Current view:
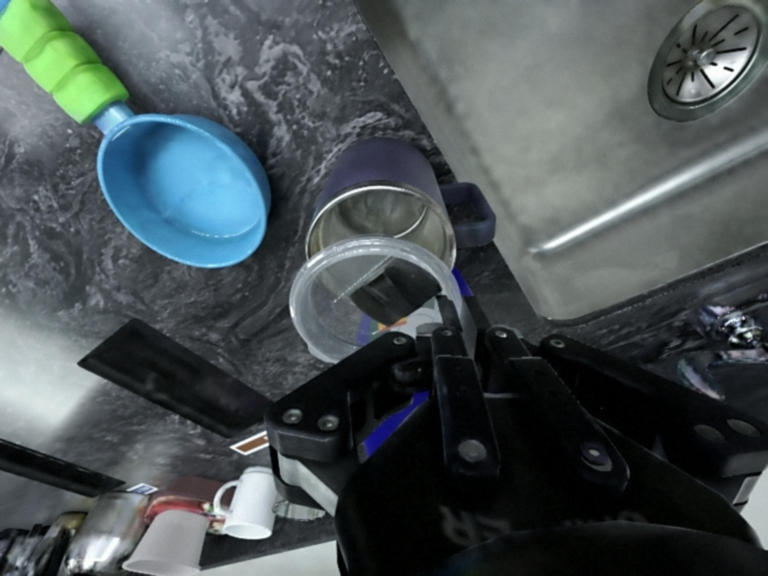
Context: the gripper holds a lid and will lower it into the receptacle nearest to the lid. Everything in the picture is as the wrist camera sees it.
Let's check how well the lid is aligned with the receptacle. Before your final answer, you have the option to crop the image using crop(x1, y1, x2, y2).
crop(200, 90, 500, 390)
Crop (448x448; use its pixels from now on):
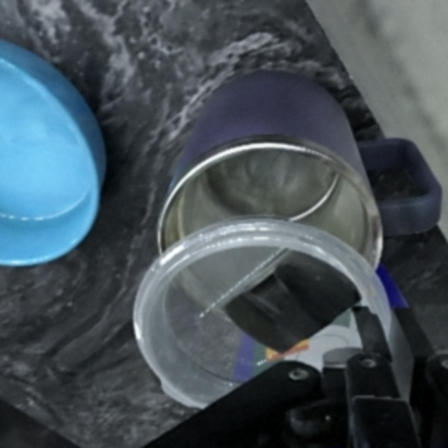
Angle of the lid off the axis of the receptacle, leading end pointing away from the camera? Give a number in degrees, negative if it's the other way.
2
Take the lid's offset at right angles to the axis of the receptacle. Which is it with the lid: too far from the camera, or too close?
Too far from the camera, 9 mm.
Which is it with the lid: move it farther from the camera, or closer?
Move it closer to the camera, 9 mm.
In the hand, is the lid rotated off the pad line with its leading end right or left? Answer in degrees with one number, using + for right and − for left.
-2
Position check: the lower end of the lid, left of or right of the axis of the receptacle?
left
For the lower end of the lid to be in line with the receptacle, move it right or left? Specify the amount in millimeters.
2 mm right
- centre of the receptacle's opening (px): [269, 251]
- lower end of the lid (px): [263, 308]
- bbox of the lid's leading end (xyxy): [158, 213, 368, 381]
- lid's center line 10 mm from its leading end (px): [262, 325]
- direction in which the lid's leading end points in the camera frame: [0.01, -0.60, 0.80]
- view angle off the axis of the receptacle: 34°
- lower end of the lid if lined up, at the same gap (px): [268, 289]
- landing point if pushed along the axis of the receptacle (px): [265, 269]
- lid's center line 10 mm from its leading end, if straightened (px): [262, 326]
